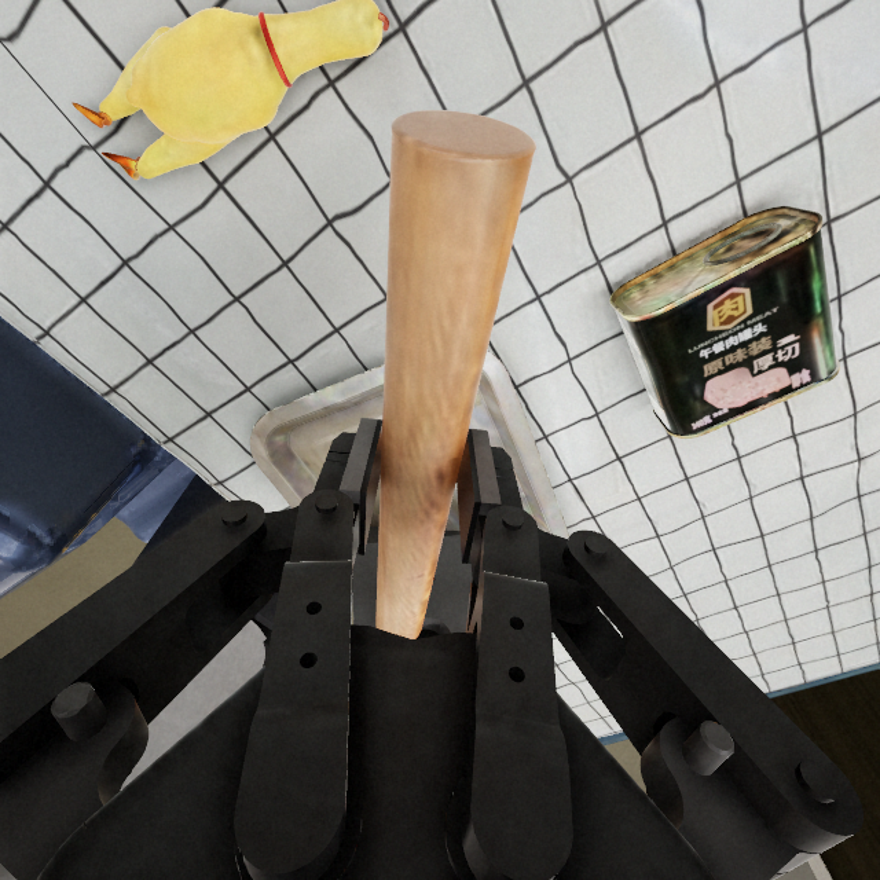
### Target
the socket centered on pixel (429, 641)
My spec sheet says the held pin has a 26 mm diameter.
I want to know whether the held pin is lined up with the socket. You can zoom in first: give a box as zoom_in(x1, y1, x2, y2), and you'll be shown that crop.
zoom_in(300, 530, 470, 700)
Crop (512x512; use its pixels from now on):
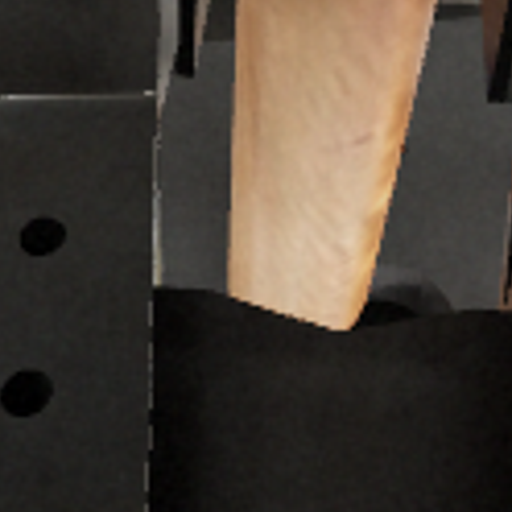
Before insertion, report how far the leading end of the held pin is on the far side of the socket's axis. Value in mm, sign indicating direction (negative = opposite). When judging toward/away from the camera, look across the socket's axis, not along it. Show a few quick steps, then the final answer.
Leading end at x=299, y=278, socket at x=389, y=337
Gap along the axis ≈ 14.0 mm
Pushed straight in, it lands at x=294, y=304
Its miss has a component of 4.4 px farther from the camera
Scale that way ≈ 5.35 px/mm
Offset = 4.4 / 5.35 = 0.8 mm
Answer: 0.8
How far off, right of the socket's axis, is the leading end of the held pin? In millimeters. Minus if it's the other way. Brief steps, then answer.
Leading end at x=299, y=278, socket at x=389, y=337
Gap along the axis ≈ 14.0 mm
Pushed straight in, it lands at x=294, y=304
Its miss has a component of 101.0 px left
Scale that way ≈ 5.19 px/mm
Offset = 101.0 / 5.19 = 19.5 mm
Answer: -19.5
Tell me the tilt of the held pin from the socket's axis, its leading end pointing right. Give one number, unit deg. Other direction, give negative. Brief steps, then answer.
Leading end at x=299, y=278
50 mm back along its center line: x=314, y=165
If it were straight, that would be at x=321, y=164
The difference has a component of 6.2 px left
At about 6.3 px/mm, that's 6.2 / 6.3 = 1.0 mm
Its back end leans asin(1.0 / 50) = 1° that way, so its leading end points right
Answer: 1
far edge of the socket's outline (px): x=406, y=268
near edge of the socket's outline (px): x=371, y=411
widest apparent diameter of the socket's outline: 149 px
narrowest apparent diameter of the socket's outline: 140 px
